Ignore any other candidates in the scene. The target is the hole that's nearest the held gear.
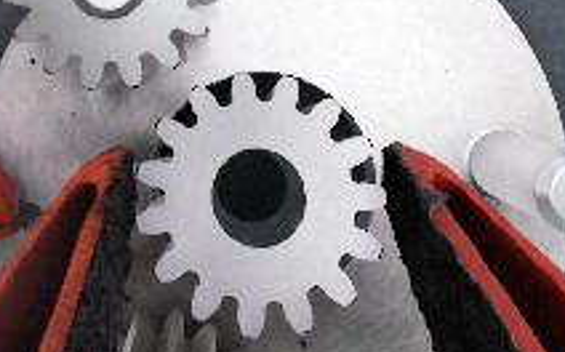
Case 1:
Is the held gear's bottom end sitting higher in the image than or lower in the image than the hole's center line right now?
higher
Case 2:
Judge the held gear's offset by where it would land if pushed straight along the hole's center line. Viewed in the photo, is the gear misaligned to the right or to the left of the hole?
Left
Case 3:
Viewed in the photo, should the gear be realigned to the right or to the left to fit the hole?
Right
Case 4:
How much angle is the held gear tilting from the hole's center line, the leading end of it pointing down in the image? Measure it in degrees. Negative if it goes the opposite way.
+10.4
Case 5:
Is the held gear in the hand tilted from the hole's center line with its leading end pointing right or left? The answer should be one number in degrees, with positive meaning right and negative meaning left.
+0.9
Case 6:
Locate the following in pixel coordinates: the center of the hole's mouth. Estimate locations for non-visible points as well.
[262, 183]
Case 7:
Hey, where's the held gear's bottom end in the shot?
[251, 184]
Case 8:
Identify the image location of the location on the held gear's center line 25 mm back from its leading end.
[258, 196]
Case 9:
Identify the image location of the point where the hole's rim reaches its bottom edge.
[263, 298]
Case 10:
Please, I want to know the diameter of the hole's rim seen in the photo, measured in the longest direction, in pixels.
227 px
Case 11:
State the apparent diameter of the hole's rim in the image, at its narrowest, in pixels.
216 px
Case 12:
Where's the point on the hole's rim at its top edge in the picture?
[261, 71]
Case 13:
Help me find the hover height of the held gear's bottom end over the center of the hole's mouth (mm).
8.4 mm
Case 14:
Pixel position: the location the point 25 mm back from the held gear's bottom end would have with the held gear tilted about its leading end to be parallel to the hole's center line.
[261, 225]
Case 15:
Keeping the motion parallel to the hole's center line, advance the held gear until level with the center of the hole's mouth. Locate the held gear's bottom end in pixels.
[248, 174]
